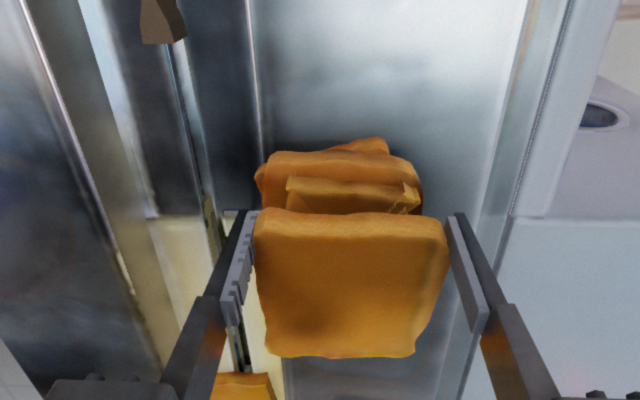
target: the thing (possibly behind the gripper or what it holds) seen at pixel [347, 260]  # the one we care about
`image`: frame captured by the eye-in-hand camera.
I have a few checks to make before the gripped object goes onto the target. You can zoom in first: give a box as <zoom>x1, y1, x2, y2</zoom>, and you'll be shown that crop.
<zoom>190, 140, 450, 400</zoom>
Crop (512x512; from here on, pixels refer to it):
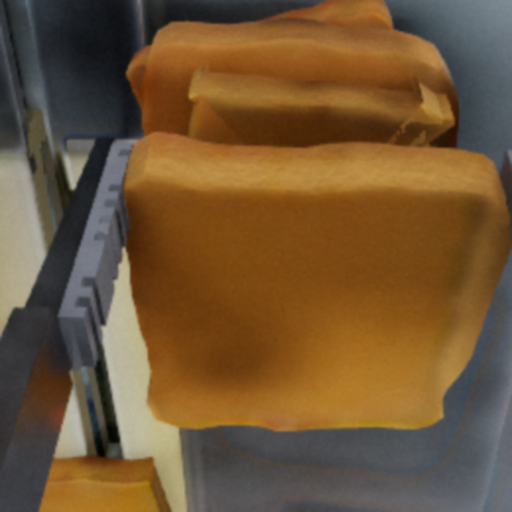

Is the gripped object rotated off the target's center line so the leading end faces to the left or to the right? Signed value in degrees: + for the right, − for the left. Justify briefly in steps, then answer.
Leading end at (305, 281)
10 mm back along its center line: (305, 319)
If it were straight, that would be at (305, 314)
The difference has a component of 0.1 px to the left
At about 4.56 px/mm, that's 0.1 / 4.56 = 0.0 mm
Its rear end leans asin(0.0 / 10) = 0° that way
=> 0

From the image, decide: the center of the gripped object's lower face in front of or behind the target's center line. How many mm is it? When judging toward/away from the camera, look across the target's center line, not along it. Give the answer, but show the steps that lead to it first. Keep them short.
Leading end at (305, 281), target at (310, 238)
Gap along the axis ≈ 10.9 mm
Pushed straight on, it lands at (305, 250)
Its miss has a component of 12.0 px away from the viewer
Scale that way ≈ 3.17 px/mm
Offset = 12.0 / 3.17 = 3.8 mm
=> 3.8 mm behind

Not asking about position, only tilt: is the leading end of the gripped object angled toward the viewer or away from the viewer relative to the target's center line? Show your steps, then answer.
If it were straight, the gripped object would be seen about 44° from end-on
It's seen about 53° from end-on
Its rear end leans 53 - 44 = 9° away from the viewer, so its leading end points toward the viewer
=> Toward

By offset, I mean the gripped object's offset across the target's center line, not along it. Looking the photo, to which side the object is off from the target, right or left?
Left
